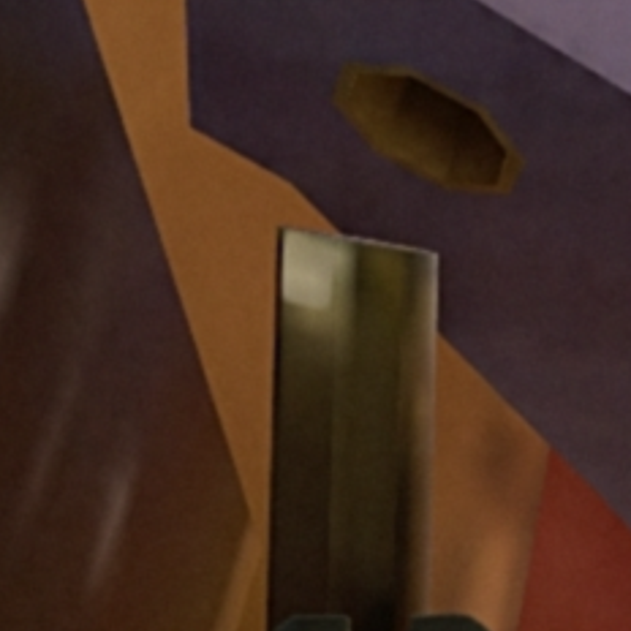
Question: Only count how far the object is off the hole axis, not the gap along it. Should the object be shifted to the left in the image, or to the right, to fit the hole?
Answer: It should be shifted to the right.

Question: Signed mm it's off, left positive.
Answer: 2 mm

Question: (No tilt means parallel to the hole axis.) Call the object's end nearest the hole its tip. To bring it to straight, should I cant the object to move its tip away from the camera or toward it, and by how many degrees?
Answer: Tip away from the camera, 23°

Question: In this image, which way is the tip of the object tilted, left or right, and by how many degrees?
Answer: Left, 17 degrees

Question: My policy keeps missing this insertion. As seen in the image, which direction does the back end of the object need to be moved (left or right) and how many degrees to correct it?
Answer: Left, 17 degrees
